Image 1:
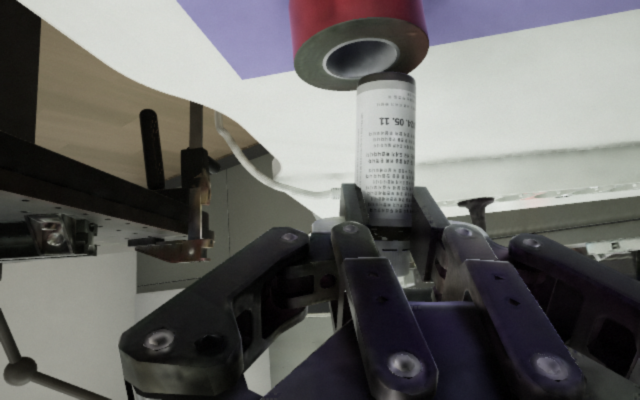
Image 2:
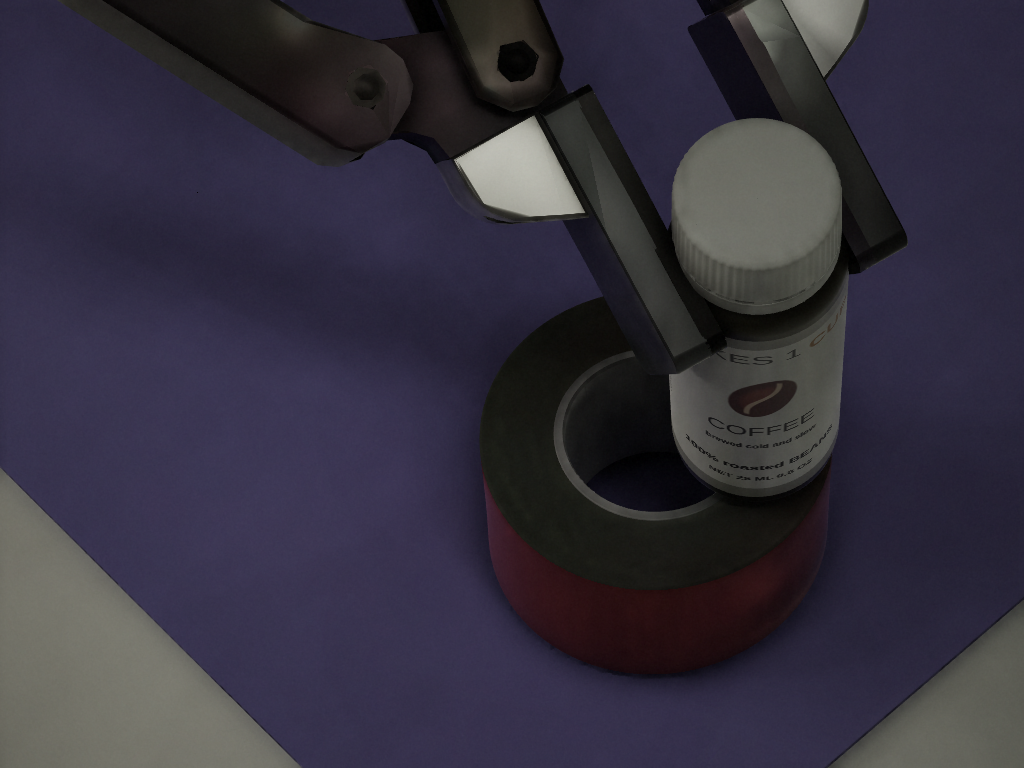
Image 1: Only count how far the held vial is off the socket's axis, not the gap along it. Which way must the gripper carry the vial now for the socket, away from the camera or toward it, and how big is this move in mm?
Toward the camera, 11.4 mm.
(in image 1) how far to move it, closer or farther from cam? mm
closer, 11.4 mm
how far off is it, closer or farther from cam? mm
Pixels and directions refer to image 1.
farther, 11.4 mm
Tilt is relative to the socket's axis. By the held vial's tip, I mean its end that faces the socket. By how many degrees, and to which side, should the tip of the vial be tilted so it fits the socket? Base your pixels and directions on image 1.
8.2° to the left
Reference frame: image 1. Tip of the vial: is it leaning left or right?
Right.
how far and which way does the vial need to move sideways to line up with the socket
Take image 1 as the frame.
8.8 mm left
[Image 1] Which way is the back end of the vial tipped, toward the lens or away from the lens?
Away from the lens
